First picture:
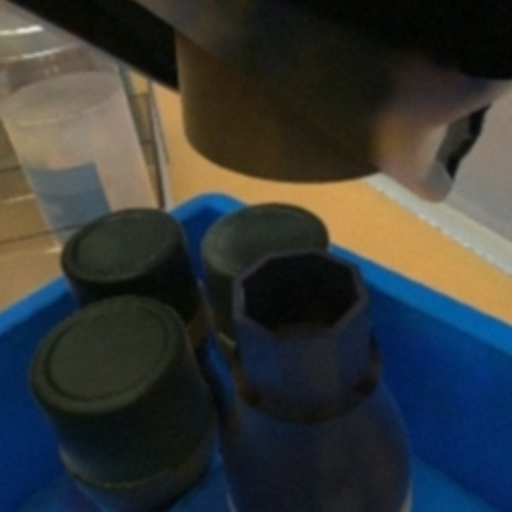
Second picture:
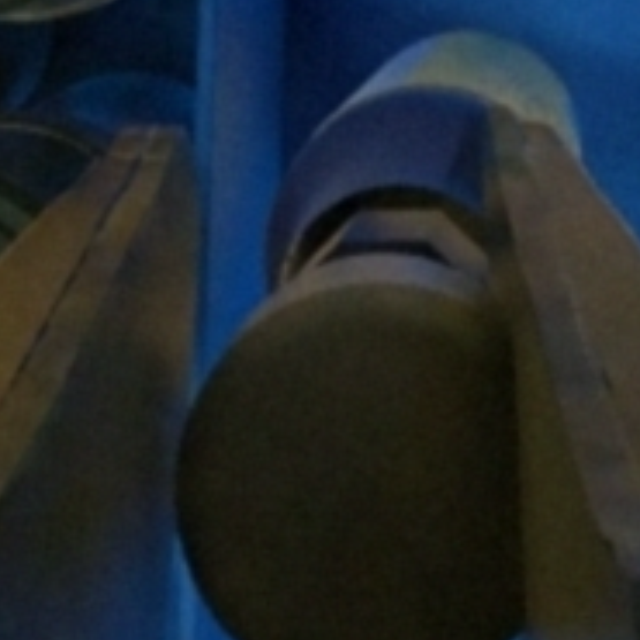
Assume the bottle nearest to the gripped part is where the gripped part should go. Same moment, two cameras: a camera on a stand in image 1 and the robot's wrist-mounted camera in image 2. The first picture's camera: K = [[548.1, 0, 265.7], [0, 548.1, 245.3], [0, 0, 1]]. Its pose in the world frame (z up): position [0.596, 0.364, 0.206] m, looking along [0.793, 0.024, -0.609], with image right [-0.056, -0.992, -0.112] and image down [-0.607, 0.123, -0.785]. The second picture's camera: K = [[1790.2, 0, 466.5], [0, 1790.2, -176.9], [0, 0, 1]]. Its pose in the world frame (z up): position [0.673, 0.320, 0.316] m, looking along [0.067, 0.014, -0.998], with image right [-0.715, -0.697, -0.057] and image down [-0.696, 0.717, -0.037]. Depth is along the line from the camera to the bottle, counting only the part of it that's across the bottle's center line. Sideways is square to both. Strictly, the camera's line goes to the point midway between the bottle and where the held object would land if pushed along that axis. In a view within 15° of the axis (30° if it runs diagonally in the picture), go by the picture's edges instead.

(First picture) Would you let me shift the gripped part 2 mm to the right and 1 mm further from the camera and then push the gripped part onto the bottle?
No. That move goes the wrong way. Tilt the gripped part's tail end 7.1 deg to the left, pivoting on its leading end. Shift the gripped part 2 mm to the left and 1 mm further from the camera. Then push it straight on.
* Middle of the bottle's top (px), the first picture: (298, 290)
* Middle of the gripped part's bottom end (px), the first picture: (300, 126)
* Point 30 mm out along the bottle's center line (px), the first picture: (278, 99)
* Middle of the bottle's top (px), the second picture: (384, 348)
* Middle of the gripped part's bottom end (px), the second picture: (381, 432)
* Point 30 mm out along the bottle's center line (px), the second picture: (343, 450)
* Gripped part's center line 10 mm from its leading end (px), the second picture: (378, 461)
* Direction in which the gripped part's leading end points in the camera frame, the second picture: [-0.03, 0.13, 0.99]
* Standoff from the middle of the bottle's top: 27 mm
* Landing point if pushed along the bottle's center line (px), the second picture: (412, 343)
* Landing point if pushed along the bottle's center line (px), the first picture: (313, 295)
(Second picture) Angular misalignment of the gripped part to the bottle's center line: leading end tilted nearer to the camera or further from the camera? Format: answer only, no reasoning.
Further
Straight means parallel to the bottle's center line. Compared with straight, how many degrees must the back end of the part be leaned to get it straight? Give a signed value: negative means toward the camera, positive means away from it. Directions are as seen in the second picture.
+6.6°
